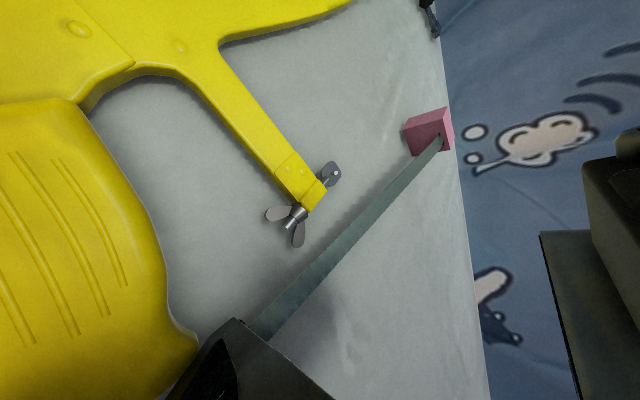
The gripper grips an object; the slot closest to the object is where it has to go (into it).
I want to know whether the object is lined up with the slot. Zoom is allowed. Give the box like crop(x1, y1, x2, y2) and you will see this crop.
crop(400, 100, 500, 200)
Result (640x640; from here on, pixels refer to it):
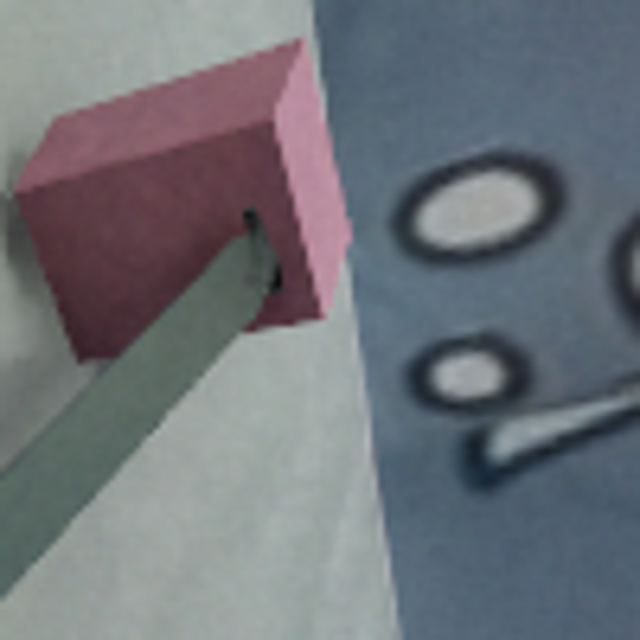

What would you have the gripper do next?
Tilt the object's back end 11.2° right and 7.1° away from the camera, pivoting on its leading end. Then push it straight in.
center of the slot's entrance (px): [264, 251]
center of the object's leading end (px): [261, 262]
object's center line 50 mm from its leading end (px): [105, 427]
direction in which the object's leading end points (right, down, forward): [0.68, -0.55, 0.49]
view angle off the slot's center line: 31.9°
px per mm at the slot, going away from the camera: 6.6
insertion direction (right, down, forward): [0.51, -0.70, 0.50]
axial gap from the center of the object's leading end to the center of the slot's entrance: 2.7 mm
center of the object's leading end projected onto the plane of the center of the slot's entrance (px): [265, 251]
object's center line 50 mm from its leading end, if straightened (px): [177, 492]
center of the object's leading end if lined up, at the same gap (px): [261, 261]
